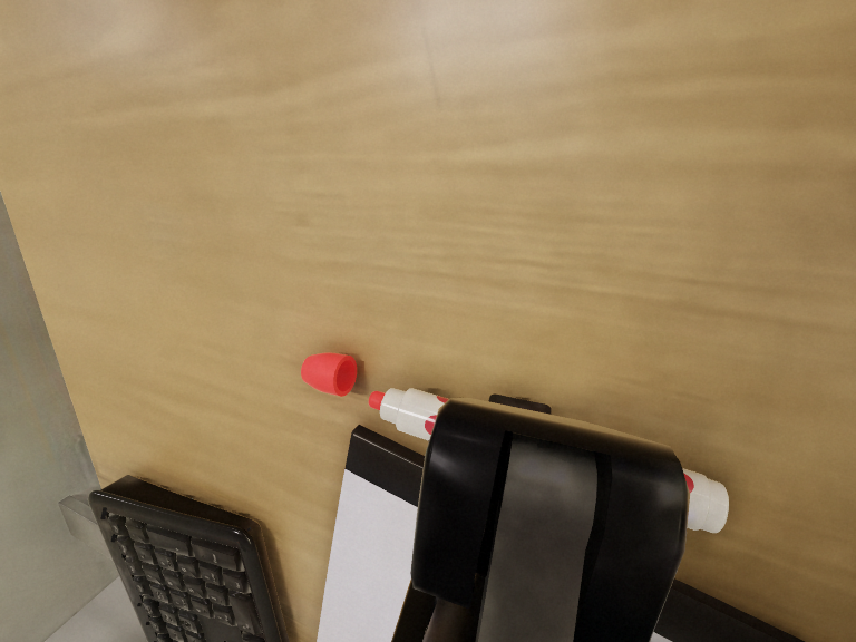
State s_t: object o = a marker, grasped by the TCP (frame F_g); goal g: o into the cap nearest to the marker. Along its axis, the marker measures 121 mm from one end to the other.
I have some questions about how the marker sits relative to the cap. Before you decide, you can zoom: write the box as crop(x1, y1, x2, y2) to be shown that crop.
crop(290, 290, 480, 480)
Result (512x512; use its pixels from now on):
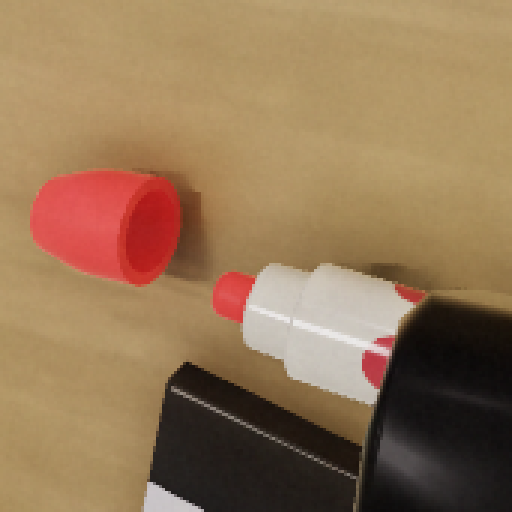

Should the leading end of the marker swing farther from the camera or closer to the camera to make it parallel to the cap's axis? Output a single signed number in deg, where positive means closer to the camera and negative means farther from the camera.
-5

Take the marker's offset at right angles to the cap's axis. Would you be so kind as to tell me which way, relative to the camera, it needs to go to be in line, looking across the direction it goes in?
Away from the camera

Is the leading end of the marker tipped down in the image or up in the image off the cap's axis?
up

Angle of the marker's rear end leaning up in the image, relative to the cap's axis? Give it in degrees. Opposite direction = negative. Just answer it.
-5

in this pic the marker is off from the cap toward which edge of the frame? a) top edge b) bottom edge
b

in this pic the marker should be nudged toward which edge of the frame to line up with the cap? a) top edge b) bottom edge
a
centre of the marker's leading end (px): [217, 291]
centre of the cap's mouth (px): [150, 231]
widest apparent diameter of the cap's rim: 86 px
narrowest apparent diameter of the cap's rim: 46 px
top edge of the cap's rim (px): [160, 189]
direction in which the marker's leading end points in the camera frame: [-0.92, -0.22, 0.31]
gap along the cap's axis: 16 mm
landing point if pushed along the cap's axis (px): [129, 272]
